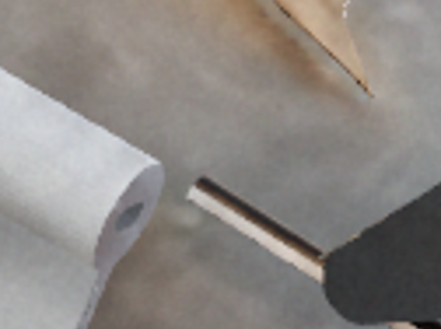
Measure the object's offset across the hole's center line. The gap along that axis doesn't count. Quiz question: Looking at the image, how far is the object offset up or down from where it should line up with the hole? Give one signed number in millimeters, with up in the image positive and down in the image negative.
+6 mm
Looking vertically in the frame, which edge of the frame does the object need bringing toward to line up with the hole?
The bottom edge
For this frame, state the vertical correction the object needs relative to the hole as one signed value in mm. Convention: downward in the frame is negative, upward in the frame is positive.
-6 mm
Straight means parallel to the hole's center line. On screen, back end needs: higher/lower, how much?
Higher, 1.7°
